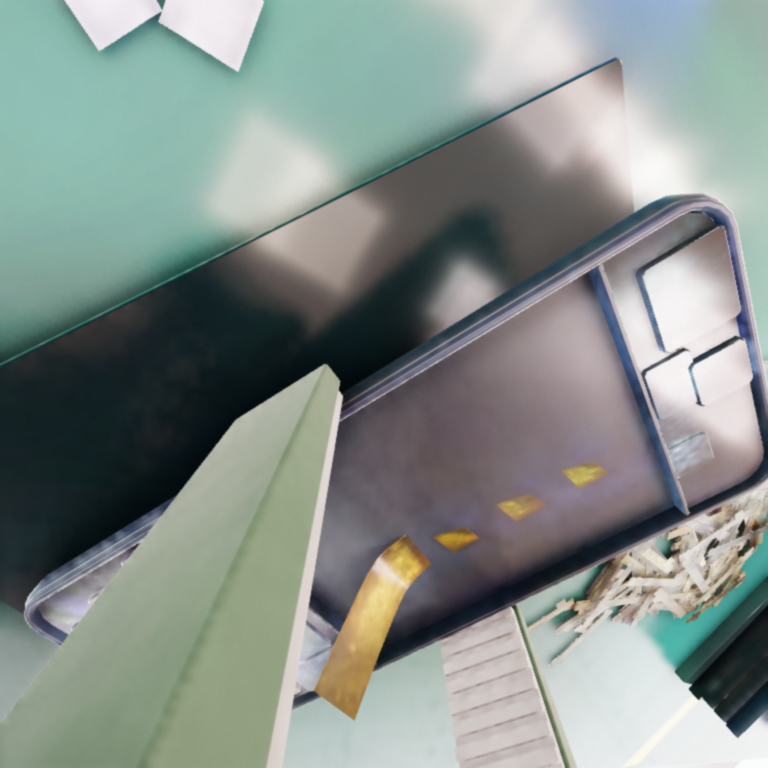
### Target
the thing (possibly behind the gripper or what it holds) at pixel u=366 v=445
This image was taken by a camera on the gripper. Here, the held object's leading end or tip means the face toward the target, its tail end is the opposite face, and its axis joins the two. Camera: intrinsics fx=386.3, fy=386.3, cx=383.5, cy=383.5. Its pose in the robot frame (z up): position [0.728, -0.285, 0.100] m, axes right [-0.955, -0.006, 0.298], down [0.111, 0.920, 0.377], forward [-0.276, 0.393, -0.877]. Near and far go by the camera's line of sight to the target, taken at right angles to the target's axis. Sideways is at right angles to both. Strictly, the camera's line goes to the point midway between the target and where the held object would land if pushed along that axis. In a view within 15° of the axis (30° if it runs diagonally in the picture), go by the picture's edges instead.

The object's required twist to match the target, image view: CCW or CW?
CW

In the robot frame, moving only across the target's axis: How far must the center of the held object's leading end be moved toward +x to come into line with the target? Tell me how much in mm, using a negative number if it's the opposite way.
2.6

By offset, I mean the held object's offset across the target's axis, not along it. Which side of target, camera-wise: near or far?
Far.

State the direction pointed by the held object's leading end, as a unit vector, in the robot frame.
[-0.21, -0.02, -0.98]

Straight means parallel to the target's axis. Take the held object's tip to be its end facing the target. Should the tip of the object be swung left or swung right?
It should be swung left.

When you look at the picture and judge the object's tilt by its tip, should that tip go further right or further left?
The tip should go further left.

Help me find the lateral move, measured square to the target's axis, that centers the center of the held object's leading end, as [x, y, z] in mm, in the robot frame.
[2.6, -9.6, 0.0]

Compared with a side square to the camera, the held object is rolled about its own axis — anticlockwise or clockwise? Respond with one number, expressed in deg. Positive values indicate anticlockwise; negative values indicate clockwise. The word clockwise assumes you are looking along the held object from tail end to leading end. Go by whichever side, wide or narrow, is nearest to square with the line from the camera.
24
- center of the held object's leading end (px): x=399, y=522
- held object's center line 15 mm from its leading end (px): x=407, y=573
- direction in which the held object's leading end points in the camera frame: [-0.09, -0.41, 0.91]
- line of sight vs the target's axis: 35 degrees
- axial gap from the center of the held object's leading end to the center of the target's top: 21.7 mm
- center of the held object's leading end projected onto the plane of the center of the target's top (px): x=374, y=471
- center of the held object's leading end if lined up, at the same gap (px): x=389, y=492
